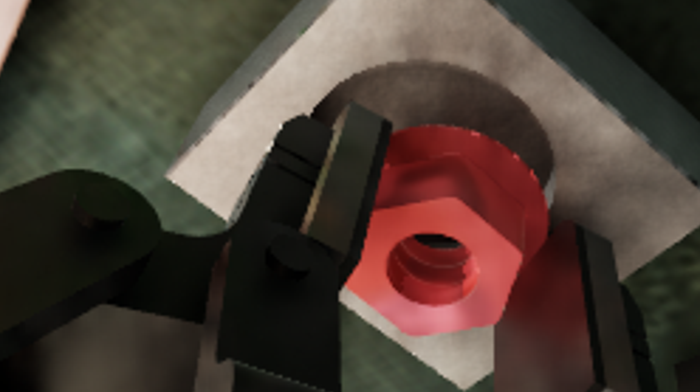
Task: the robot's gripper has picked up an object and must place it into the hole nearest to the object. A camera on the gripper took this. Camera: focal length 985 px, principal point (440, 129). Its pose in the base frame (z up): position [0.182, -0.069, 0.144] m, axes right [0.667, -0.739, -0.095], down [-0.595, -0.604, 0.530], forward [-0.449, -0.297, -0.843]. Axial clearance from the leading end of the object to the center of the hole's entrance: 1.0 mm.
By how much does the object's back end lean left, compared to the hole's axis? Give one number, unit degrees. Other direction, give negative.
0

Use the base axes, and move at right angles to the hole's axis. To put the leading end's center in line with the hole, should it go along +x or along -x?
+x

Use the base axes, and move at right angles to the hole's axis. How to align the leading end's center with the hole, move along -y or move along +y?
+y

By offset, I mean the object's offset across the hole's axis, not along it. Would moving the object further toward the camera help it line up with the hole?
Yes

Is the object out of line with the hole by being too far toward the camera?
No

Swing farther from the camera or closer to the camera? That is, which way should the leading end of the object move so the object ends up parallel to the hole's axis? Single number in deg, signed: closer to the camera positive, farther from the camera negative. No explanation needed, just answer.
2

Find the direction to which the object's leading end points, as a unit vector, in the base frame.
[-0.03, -0.02, -1.00]

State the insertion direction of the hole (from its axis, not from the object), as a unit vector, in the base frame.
[0.00, 0.00, -1.00]
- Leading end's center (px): (440, 216)
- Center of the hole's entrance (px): (425, 174)
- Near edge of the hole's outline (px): (444, 62)
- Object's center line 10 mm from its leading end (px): (434, 256)
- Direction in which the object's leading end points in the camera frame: [0.09, -0.51, 0.86]
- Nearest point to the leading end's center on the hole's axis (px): (424, 178)
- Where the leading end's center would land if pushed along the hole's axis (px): (440, 213)
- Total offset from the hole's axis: 7 mm
